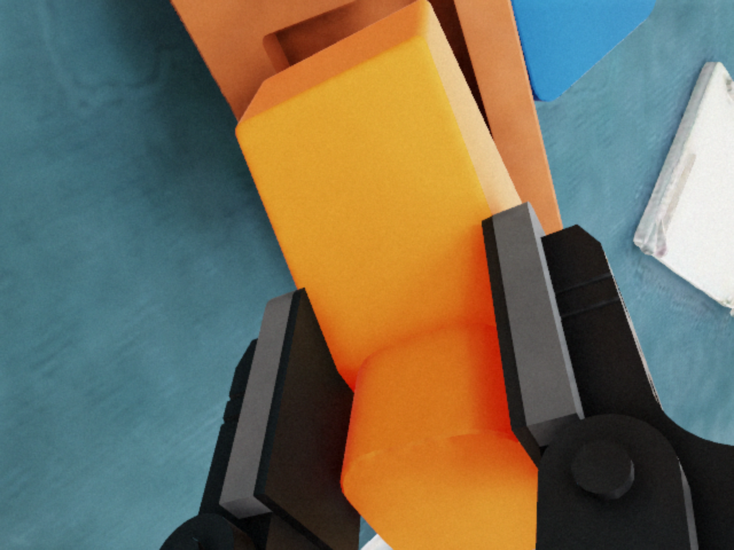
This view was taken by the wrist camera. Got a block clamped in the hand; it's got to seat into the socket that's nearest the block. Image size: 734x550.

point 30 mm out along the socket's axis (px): (412, 250)

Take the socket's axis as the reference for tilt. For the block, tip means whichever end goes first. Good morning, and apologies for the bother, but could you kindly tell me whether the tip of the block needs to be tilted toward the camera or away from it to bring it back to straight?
Toward

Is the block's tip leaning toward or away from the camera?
It's leaning away from the camera.

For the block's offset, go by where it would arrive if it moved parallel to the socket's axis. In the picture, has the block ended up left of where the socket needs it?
No

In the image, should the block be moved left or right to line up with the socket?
Left
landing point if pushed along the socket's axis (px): (419, 157)

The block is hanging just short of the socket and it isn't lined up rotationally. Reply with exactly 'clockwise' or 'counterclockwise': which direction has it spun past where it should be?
counterclockwise

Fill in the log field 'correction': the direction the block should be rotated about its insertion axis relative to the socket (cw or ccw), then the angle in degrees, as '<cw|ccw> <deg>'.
cw 8
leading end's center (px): (421, 192)
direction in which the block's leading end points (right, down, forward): [0.11, -0.61, 0.78]

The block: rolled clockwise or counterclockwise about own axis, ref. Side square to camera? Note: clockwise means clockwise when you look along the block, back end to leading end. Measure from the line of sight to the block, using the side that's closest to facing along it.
counterclockwise
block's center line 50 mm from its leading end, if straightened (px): (435, 405)

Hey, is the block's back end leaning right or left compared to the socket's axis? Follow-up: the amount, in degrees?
left, 4°
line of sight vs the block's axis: 31°
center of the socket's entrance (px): (408, 158)
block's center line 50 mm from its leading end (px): (406, 388)
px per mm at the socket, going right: 4.9
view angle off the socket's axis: 31°
